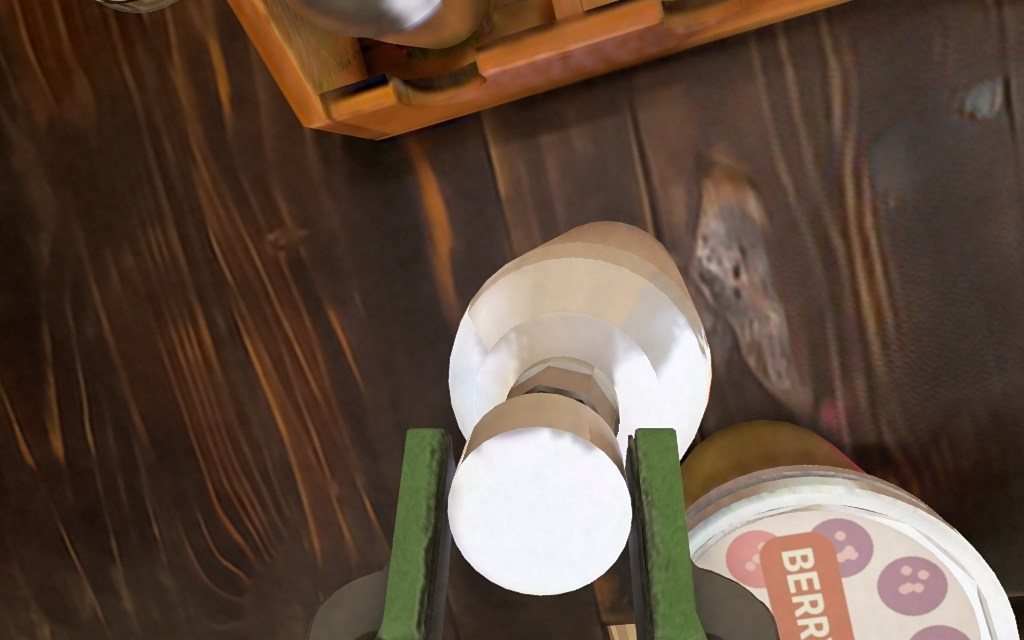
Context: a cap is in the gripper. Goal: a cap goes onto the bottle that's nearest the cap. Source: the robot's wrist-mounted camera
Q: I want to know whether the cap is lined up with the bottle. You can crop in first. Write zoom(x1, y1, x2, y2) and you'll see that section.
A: zoom(430, 360, 680, 610)
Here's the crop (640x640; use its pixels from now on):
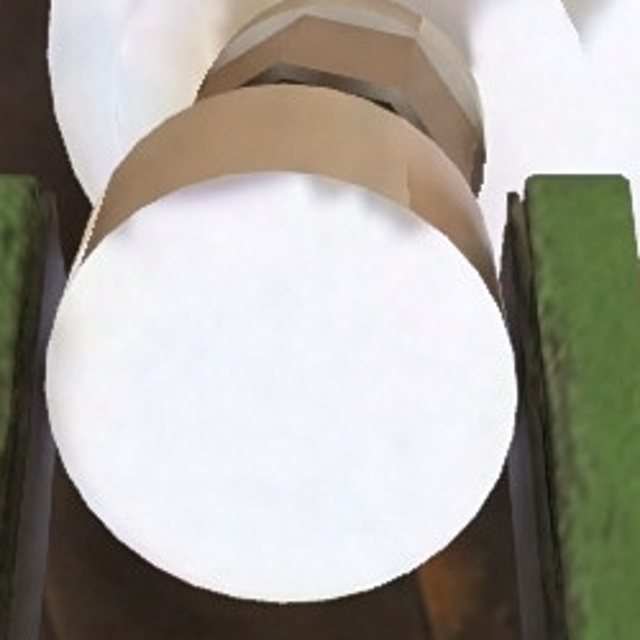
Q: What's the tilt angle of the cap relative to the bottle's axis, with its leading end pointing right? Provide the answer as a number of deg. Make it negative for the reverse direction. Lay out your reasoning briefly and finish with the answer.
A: Leading end at [287, 279]
20 mm back along its center line: [277, 404]
If it were straight, that would be at [246, 390]
The difference has a component of 33.9 px right
At about 14.57 px/mm, that's 33.9 / 14.57 = 2.3 mm
Its rear end leans asin(2.3 / 20) = 7° that way, so its leading end points left
Final answer: -7
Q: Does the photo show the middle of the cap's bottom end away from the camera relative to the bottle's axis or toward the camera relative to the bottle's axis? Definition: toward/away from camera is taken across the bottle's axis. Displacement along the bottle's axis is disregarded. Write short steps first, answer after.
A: Leading end at [287, 279], bottle at [310, 213]
Gap along the axis ≈ 13.5 mm
Pushed straight on, it lands at [309, 220]
Its miss has a component of 7.1 px away from the camera
Scale that way ≈ 10.78 px/mm
Offset = 7.1 / 10.78 = 0.7 mm
Final answer: Away
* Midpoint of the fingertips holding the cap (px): [282, 249]
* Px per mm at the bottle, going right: 11.6
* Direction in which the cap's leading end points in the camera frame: [0.08, -0.22, 0.97]
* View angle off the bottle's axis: 21 degrees
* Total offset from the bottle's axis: 0.7 mm
